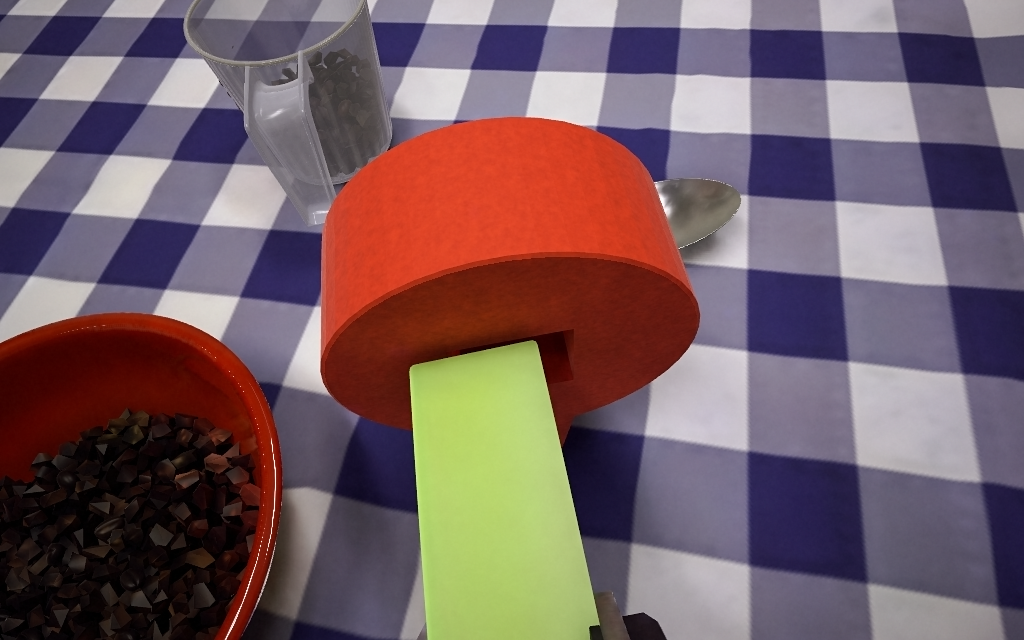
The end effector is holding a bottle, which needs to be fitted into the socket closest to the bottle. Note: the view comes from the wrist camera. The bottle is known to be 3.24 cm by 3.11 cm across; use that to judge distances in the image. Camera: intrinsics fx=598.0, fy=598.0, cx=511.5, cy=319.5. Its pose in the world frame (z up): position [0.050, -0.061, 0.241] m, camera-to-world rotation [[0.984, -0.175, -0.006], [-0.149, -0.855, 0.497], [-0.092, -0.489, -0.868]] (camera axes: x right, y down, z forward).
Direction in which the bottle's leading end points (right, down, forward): [-0.16, -0.80, 0.58]
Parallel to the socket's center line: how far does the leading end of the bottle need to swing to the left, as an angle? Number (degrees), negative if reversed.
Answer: -1
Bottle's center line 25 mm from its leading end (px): (495, 466)
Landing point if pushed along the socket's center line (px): (480, 367)
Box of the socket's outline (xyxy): [444, 328, 574, 399]
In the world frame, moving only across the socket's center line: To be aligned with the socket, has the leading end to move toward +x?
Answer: Yes
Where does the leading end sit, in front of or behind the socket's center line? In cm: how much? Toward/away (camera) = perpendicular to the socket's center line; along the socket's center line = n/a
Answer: In front, 0.3 cm
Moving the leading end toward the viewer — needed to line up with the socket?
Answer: No
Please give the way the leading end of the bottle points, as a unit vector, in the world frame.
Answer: [-0.02, 1.00, -0.09]
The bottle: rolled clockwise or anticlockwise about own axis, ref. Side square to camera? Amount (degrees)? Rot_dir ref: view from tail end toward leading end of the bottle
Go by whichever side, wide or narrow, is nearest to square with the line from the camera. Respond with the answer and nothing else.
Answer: Anticlockwise, 5°
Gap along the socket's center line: 0.3 cm
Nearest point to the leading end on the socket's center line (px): (516, 377)
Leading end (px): (482, 377)
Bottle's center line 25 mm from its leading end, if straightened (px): (494, 469)
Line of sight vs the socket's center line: 65°
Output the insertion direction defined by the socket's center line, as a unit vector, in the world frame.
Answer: [0.00, 1.00, 0.00]
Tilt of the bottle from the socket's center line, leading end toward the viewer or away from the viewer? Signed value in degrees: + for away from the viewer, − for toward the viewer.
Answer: 5
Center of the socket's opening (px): (514, 367)
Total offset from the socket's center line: 1.0 cm
